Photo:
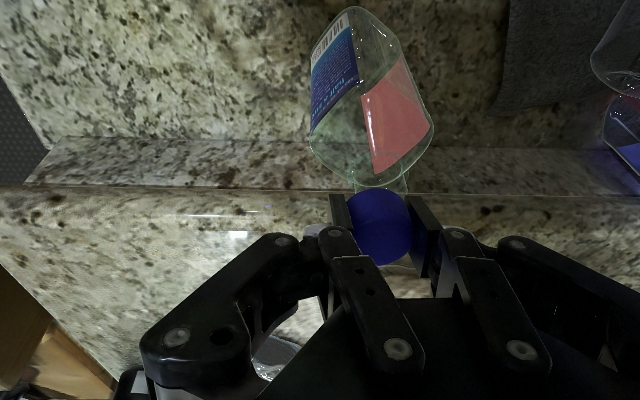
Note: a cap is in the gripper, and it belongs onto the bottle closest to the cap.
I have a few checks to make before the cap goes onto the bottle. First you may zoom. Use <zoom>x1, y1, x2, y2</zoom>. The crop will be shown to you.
<zoom>300, 140, 450, 290</zoom>
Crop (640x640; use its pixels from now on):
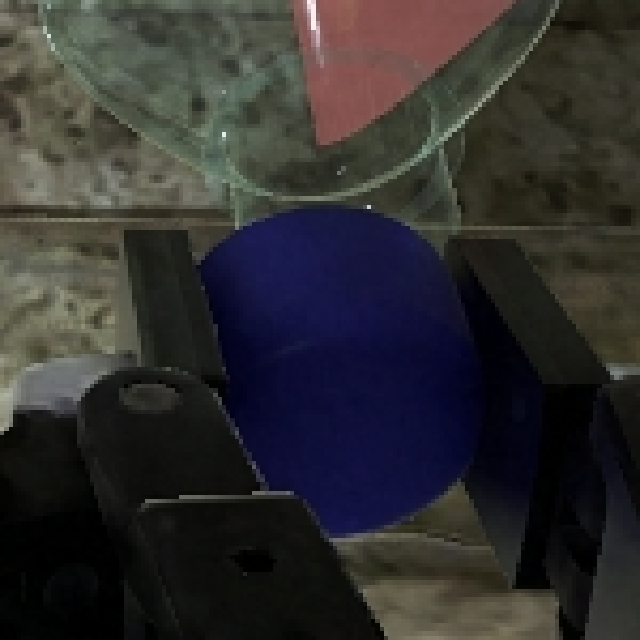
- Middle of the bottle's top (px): (348, 235)
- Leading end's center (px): (313, 323)
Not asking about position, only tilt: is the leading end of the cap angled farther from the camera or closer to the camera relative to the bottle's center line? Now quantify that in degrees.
Farther, 10 deg
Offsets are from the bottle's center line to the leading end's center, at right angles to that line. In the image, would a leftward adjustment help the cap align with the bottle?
No
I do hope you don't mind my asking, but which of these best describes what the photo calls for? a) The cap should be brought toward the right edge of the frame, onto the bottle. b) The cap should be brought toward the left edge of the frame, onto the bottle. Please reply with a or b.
a
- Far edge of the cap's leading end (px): (333, 427)
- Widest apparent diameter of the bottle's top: 225 px
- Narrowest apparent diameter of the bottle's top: 156 px
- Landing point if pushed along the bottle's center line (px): (300, 240)
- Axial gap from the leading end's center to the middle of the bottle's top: 13 mm
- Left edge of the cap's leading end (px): (173, 350)
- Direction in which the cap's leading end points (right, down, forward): [-0.02, -0.57, 0.82]
